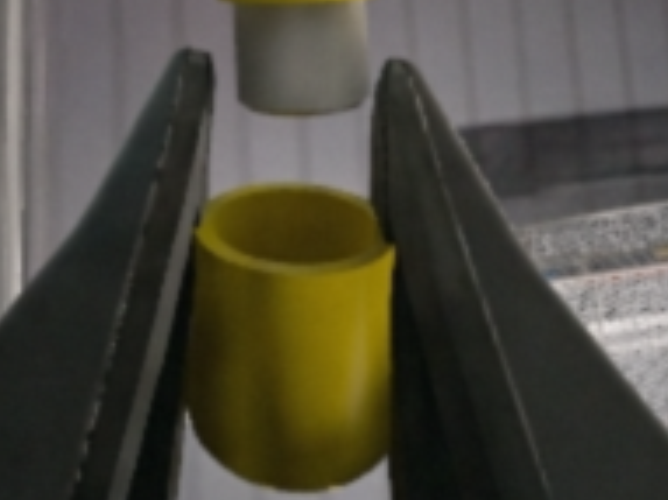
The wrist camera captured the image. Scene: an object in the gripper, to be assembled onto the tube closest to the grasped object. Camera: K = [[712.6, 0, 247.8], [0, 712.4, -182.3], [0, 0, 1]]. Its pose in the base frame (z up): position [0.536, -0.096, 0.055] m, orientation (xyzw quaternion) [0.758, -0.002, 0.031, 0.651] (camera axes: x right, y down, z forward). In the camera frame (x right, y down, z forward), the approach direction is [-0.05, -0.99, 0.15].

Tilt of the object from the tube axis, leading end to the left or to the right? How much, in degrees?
4° right
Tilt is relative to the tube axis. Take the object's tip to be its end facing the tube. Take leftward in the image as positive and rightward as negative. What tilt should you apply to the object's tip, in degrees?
4°
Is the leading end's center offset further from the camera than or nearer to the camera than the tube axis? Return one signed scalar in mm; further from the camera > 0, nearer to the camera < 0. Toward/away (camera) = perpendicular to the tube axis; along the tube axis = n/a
-12.5
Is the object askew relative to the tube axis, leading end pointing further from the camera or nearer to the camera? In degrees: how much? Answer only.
2° nearer
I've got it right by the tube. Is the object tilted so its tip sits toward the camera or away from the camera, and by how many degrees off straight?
Tip toward the camera, 2°
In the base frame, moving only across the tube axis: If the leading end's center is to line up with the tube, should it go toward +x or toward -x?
+x
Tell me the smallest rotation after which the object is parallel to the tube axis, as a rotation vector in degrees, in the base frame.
[-2, 4, 0]
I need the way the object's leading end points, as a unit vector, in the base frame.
[0.07, 0.04, -1.00]
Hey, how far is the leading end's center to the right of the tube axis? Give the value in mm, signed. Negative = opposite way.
-2.2
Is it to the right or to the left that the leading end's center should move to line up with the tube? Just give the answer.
Right
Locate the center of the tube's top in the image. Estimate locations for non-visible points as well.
[304, 100]
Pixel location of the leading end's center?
[294, 222]
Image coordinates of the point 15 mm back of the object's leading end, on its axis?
[293, 349]
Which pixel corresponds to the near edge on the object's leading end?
[295, 275]
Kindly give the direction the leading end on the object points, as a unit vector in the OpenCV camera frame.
[0.02, -0.99, 0.11]
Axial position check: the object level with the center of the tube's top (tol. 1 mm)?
No
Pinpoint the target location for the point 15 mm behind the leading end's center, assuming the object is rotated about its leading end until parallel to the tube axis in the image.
[301, 352]
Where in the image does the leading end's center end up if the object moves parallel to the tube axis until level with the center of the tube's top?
[289, 125]
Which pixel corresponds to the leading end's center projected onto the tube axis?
[309, 186]
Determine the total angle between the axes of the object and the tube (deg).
4
